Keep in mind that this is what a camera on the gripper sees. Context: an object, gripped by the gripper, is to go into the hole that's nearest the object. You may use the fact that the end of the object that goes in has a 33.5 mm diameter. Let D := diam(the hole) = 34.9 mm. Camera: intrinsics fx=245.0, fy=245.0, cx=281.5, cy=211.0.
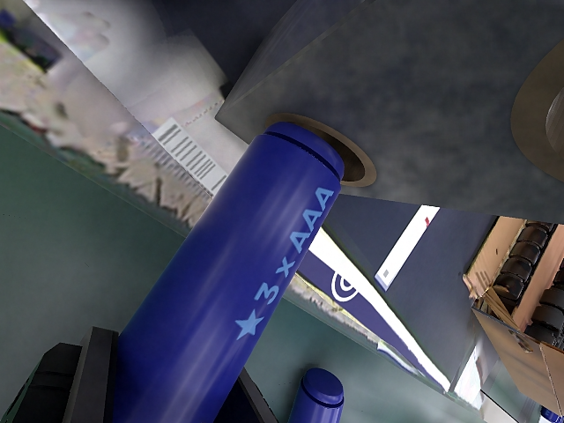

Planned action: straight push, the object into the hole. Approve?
No. Shift the object 4 mm right and 5 mm away from the camera. Then guide it straight in.
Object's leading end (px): (308,147)
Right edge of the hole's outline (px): (360,179)
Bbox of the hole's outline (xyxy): [274, 121, 365, 181]
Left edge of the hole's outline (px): (274,130)
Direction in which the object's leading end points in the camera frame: [0.52, -0.85, 0.08]
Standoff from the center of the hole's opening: 1 mm
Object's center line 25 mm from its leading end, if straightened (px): (270,213)
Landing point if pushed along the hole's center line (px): (310,143)
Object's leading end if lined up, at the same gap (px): (315,158)
